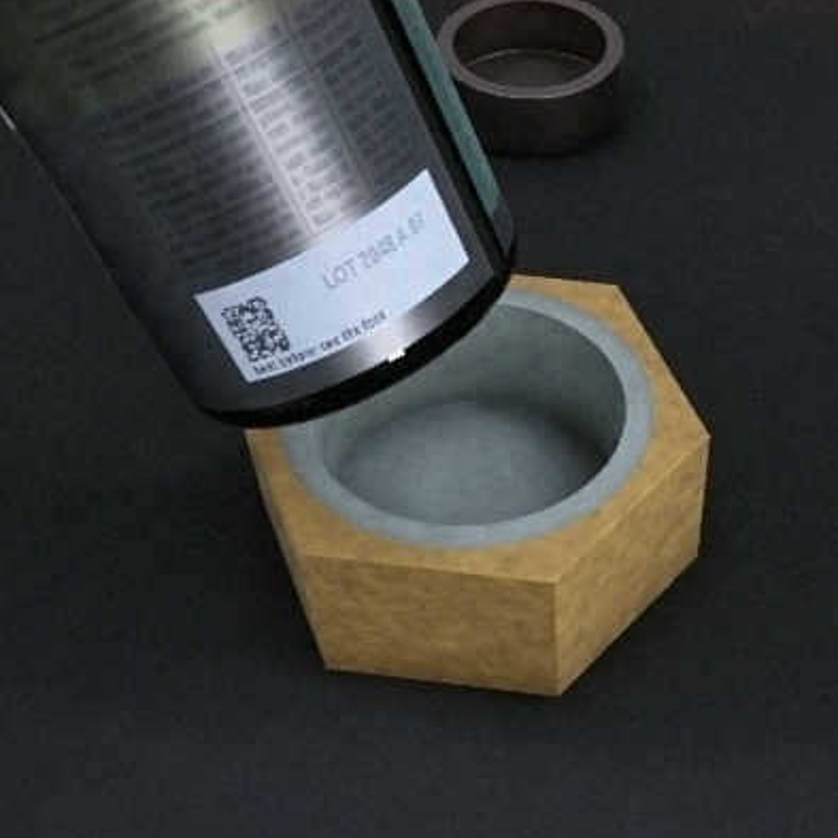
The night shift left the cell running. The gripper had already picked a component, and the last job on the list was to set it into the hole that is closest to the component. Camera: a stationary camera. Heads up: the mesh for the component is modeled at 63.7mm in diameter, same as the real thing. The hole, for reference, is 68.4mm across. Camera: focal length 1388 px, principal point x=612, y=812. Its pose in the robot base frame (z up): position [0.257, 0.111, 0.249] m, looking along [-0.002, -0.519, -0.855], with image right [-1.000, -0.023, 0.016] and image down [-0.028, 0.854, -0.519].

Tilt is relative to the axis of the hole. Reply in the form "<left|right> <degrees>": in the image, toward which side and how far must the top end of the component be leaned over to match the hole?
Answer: right 20

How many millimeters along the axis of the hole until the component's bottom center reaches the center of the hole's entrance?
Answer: 45 mm

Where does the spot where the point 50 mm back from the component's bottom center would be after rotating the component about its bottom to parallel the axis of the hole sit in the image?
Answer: x=315, y=52

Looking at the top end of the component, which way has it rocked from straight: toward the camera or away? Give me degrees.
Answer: Away from the camera, 17°

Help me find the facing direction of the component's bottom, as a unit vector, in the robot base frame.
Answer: [-0.38, 0.21, -0.90]

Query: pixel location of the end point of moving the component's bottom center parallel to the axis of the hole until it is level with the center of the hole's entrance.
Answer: x=393, y=513

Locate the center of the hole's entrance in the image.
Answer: x=467, y=407

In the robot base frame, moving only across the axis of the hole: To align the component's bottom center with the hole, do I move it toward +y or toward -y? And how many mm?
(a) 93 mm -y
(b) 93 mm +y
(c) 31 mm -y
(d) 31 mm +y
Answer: c

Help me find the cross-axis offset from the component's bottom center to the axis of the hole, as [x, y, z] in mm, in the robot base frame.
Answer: [-12.8, -31.2, 0.0]

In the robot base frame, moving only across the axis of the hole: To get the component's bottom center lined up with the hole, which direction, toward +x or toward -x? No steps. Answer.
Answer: -x

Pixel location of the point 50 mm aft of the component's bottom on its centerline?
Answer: x=205, y=41

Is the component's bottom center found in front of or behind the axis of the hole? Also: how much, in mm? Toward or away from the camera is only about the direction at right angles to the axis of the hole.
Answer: In front, 28 mm

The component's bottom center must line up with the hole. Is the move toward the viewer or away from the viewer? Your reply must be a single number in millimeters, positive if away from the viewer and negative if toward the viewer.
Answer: 28

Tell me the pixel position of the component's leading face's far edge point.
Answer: x=373, y=263

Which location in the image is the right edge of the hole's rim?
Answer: x=624, y=391

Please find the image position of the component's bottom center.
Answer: x=362, y=332

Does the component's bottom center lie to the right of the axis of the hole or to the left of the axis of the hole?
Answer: Left
